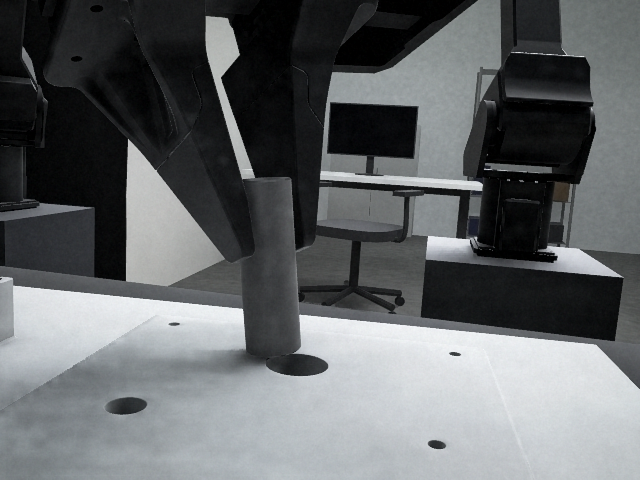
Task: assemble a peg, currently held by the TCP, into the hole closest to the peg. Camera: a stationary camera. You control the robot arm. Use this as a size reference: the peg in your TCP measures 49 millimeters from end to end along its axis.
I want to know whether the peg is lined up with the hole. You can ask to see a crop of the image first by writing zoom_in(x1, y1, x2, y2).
zoom_in(120, 130, 420, 430)
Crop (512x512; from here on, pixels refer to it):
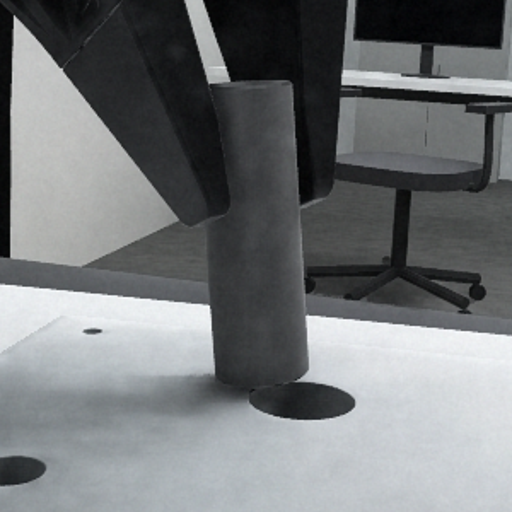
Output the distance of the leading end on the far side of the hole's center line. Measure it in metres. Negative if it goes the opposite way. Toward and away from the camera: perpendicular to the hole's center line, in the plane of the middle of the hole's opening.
+0.0080
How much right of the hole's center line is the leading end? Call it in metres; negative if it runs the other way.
-0.0068
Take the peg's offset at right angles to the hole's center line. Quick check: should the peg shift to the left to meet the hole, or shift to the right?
It should shift to the right.
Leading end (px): (262, 372)
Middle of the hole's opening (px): (302, 399)
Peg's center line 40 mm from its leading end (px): (246, 139)
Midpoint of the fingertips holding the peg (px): (262, 213)
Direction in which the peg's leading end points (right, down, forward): [0.05, 0.99, 0.16]
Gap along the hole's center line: 0.0014 m
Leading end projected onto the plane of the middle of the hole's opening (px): (262, 380)
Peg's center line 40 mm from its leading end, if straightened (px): (274, 139)
